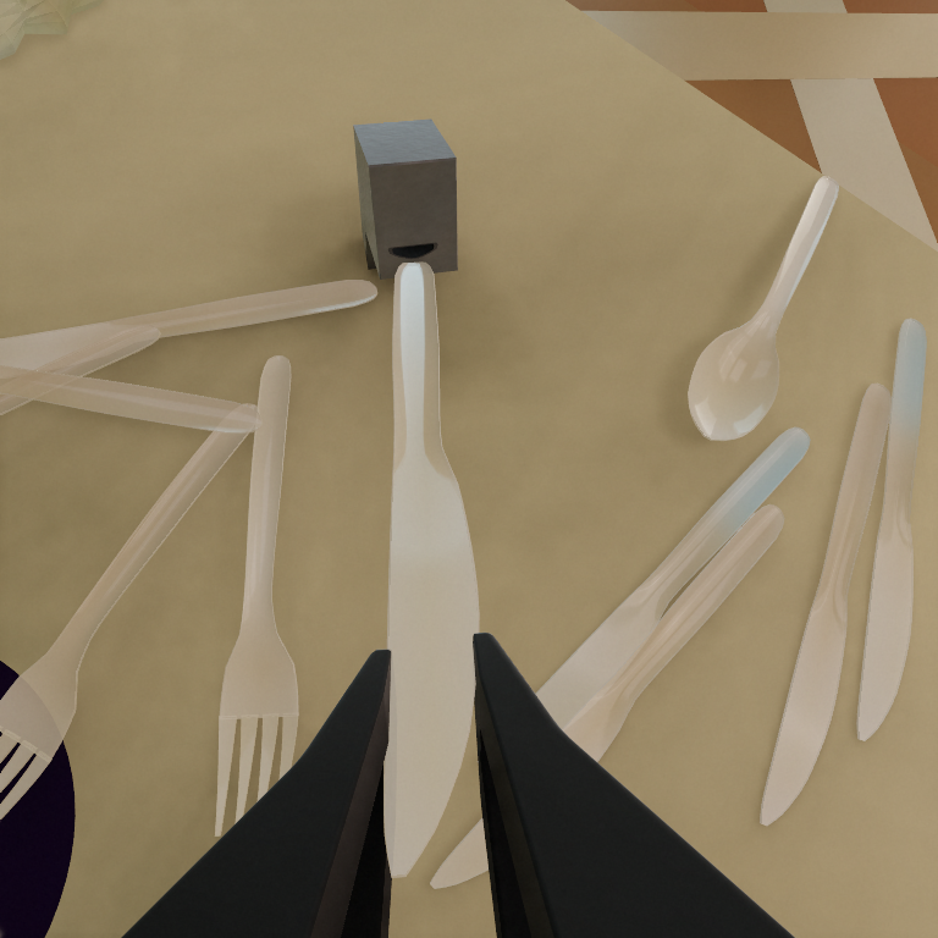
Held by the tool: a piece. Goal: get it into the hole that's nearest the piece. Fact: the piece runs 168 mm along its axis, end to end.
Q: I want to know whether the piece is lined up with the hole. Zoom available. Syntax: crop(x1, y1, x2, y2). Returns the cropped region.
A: crop(360, 210, 500, 350)
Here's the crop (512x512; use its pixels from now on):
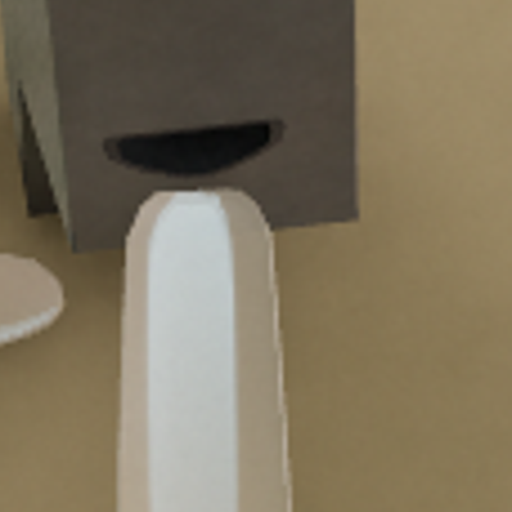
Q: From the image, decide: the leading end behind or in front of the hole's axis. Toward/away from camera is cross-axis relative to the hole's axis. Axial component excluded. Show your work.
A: Leading end at [198, 192], hole at [195, 152]
Gap along the axis ≈ 1.1 mm
Pushed straight in, it lands at [195, 186]
Its miss has a component of 31.5 px away from the viewer
Scale that way ≈ 10.98 px/mm
Offset = 31.5 / 10.98 = 2.9 mm
=> behind
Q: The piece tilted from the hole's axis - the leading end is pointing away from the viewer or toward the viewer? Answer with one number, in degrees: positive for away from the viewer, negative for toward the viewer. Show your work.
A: Leading end at [198, 192]
30 mm back along its center line: [205, 377]
If it were straight, that would be at [270, 372]
The difference has a component of 17.3 px toward the viewer
At about 11.43 px/mm, that's 17.3 / 11.43 = 1.5 mm
Its tail end leans asin(1.5 / 30) = 3° that way, so its leading end points away from the viewer
=> 3
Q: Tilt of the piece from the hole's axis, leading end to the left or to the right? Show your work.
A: Leading end at [198, 192]
30 mm back along its center line: [205, 377]
If it were straight, that would be at [270, 372]
The difference has a component of 61.8 px to the left
At about 13.19 px/mm, that's 61.8 / 13.19 = 4.7 mm
Its tail end leans asin(4.7 / 30) = 9° that way, so its leading end points to the right
=> right
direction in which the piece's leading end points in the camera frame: [-0.08, -0.69, 0.72]
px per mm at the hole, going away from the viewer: 11.1
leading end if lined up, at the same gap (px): [198, 158]
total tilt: 9°
